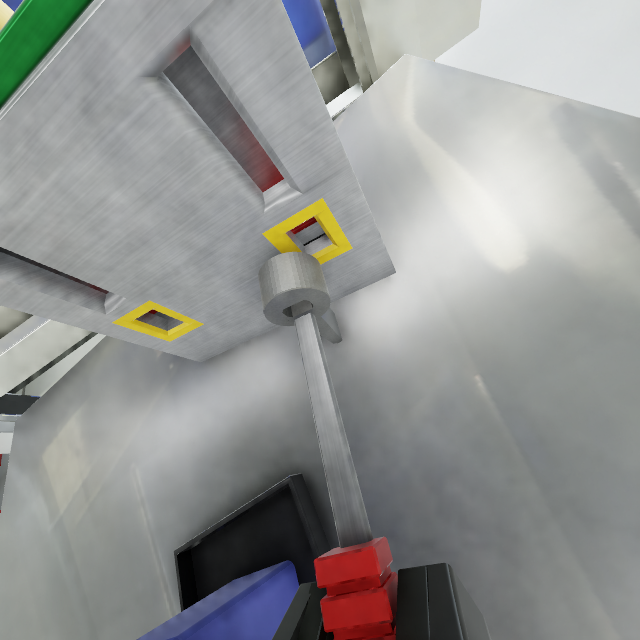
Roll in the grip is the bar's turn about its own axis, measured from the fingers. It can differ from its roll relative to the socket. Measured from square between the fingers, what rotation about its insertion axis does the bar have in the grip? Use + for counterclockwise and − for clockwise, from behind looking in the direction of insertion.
-11°
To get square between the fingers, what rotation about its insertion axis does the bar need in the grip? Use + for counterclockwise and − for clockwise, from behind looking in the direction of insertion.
11°
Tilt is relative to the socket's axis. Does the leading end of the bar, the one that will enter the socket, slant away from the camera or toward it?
away
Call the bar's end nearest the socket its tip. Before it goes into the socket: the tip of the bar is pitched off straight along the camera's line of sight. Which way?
Away from the lens
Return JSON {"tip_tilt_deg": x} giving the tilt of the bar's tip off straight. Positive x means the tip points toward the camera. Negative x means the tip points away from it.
{"tip_tilt_deg": -6}
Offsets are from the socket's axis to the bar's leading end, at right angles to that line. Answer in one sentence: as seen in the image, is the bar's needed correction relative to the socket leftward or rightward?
Its needed correction is leftward.
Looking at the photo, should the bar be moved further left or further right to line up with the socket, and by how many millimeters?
Further left, 2.0 mm
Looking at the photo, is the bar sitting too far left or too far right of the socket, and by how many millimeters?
Too far right, 2.0 mm
